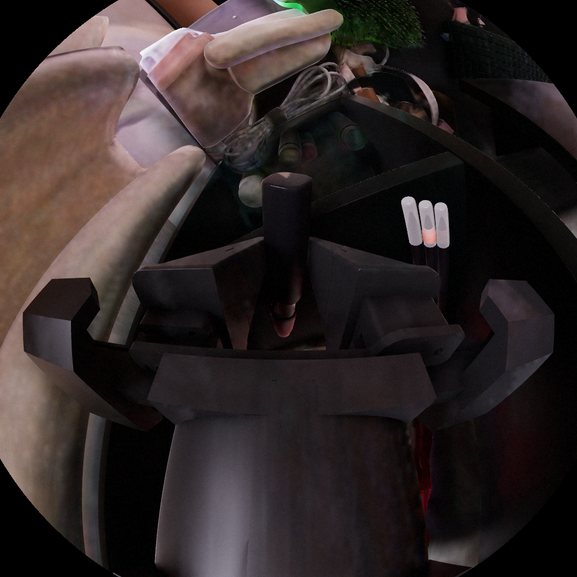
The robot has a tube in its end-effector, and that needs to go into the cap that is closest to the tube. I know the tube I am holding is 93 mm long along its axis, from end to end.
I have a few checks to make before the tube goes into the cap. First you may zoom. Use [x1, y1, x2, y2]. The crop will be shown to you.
[230, 250, 330, 350]
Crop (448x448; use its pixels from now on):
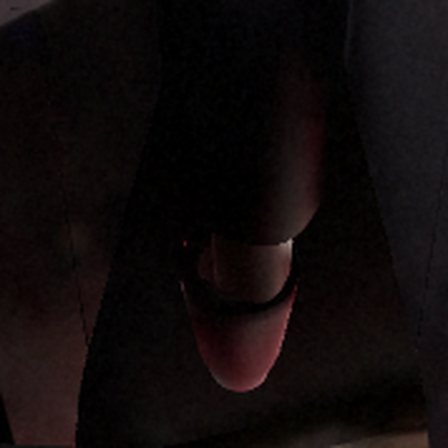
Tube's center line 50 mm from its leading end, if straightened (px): (259, 42)
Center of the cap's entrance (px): (239, 264)
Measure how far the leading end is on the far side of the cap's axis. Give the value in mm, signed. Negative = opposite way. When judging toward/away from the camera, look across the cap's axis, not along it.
-3.1
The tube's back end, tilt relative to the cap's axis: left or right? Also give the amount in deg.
Left, 1°
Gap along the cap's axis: 1.3 mm
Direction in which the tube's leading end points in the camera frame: [-0.01, 0.68, 0.73]
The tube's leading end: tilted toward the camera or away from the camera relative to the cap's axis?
Toward
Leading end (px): (252, 276)
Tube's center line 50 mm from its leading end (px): (252, 19)
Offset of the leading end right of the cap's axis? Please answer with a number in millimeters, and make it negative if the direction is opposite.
2.1
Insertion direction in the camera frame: [-0.02, 0.62, 0.78]
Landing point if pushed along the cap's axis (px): (252, 280)
